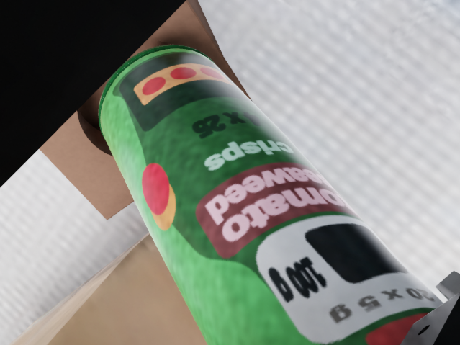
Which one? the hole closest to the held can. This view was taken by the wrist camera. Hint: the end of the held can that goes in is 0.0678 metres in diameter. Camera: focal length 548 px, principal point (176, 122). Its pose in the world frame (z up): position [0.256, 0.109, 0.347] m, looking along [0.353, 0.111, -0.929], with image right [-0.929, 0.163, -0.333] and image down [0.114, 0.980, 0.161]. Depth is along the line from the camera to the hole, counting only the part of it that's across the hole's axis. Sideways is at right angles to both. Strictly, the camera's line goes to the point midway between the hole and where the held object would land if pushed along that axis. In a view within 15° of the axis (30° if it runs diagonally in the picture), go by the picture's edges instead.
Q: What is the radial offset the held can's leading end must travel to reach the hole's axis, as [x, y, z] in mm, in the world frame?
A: [7.2, 3.1, 3.0]
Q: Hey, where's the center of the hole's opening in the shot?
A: (143, 103)
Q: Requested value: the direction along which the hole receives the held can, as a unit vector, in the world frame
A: [0.49, -0.34, -0.80]
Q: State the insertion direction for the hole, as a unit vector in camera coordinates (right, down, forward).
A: [-0.24, -0.41, 0.88]
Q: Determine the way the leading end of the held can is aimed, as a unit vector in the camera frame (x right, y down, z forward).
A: [-0.34, -0.50, 0.80]
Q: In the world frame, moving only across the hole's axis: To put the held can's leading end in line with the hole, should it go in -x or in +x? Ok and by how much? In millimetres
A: 7 mm +x
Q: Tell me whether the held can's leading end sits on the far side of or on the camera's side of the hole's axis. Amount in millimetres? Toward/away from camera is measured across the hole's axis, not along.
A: 1 mm to the camera's side
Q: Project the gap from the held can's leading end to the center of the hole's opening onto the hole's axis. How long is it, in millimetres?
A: 13 mm
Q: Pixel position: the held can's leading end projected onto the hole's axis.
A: (147, 112)
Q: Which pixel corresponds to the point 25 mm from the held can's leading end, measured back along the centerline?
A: (179, 129)
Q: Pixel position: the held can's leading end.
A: (162, 104)
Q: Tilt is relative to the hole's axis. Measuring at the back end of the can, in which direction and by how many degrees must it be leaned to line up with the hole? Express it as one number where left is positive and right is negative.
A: +3°
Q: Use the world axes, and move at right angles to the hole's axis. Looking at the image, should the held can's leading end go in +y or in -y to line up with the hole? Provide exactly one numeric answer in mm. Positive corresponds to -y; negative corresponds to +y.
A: -3
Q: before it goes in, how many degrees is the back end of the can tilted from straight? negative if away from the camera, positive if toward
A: -9°
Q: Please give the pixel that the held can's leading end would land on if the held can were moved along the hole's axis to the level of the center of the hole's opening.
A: (156, 94)
